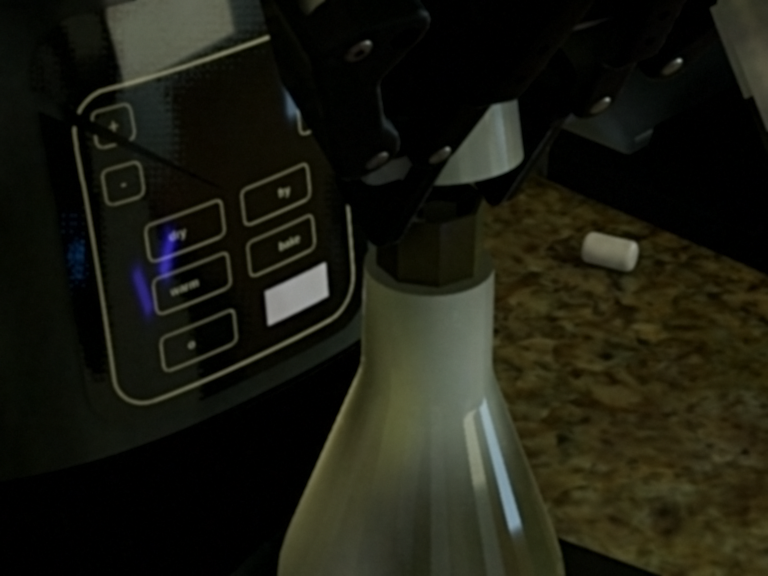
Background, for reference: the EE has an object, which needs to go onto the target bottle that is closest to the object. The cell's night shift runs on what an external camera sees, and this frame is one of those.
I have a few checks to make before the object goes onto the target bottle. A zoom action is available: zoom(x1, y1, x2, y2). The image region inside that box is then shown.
zoom(310, 80, 570, 340)
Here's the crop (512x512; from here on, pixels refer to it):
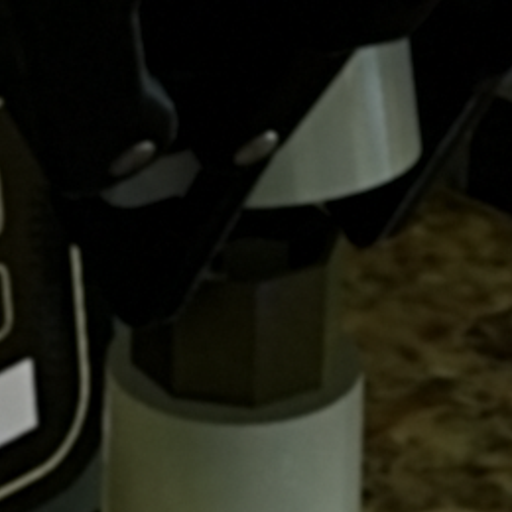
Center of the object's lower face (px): (286, 160)
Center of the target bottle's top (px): (238, 233)
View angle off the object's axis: 72°
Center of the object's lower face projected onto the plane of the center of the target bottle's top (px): (283, 254)

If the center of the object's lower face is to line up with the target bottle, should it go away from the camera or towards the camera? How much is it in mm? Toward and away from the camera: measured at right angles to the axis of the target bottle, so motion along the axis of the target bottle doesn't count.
Away, 5.0 mm

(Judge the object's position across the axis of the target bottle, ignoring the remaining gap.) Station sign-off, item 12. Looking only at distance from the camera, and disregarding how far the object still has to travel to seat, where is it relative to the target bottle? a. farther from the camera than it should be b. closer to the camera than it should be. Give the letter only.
b

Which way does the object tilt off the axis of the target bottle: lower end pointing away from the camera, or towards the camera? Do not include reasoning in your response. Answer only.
Towards

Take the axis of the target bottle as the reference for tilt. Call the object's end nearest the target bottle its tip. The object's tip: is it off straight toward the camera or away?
Toward, by 8°.
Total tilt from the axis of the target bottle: 11°
